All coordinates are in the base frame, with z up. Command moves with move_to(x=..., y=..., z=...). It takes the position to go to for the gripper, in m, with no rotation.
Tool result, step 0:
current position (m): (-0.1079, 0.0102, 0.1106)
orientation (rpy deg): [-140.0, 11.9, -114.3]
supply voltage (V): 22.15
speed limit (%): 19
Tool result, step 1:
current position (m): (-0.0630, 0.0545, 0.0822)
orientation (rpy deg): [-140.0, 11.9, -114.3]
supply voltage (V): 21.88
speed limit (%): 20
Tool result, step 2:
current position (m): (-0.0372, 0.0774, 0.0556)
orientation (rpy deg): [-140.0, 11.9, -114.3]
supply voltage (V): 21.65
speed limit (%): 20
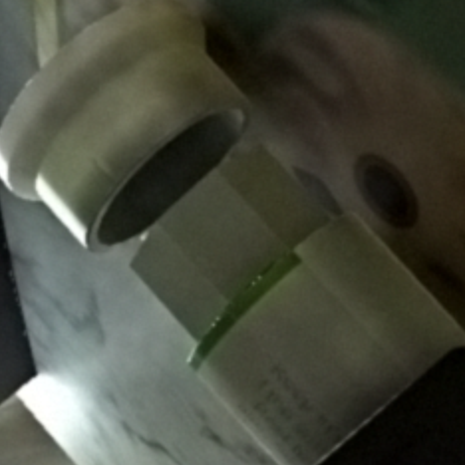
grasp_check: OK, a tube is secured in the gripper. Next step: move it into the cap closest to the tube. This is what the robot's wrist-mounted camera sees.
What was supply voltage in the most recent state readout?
21.65 V
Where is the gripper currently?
(-0.0372, 0.0774, 0.0556)
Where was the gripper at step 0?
(-0.1079, 0.0102, 0.1106)
